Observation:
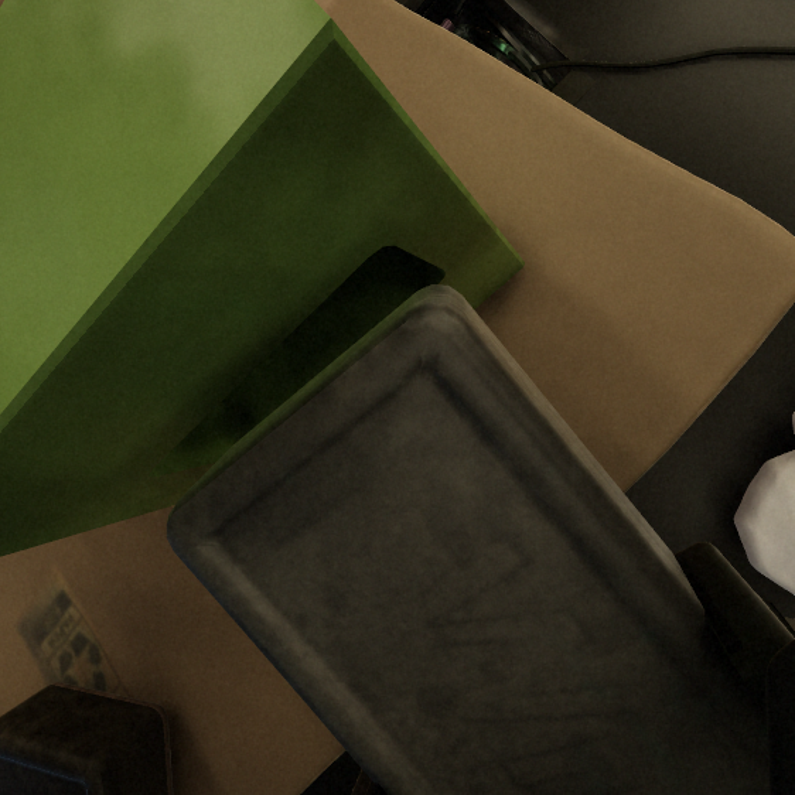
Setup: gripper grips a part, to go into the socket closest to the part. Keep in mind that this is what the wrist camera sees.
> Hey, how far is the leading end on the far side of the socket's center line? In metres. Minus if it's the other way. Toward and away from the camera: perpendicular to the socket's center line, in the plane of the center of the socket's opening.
-0.011

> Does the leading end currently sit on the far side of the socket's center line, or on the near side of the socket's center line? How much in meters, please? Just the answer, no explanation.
0.011 m to the near side

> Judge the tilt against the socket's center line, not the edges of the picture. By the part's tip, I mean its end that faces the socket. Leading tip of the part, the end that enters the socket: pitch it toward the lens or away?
Away

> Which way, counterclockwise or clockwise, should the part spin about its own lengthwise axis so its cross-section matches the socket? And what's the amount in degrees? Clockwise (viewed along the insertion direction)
3.4° counterclockwise
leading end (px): [304, 385]
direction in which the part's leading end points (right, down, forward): [-0.64, -0.77, -0.05]
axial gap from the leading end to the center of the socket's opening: 0.006 m
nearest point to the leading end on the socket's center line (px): [322, 397]
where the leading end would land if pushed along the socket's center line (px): [283, 357]
